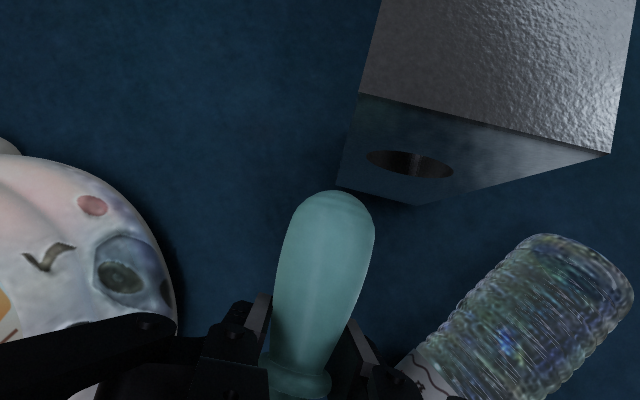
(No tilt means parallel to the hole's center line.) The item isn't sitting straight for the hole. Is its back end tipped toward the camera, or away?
Toward
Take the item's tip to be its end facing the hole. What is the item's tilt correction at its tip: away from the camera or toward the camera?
The tip needs 9° toward the camera.
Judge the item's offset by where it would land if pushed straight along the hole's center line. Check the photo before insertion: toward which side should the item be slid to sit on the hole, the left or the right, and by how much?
The right, 22.0 mm
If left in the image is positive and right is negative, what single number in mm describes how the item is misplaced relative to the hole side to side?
+22.0 mm
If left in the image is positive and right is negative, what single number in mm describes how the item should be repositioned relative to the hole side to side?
-22.0 mm
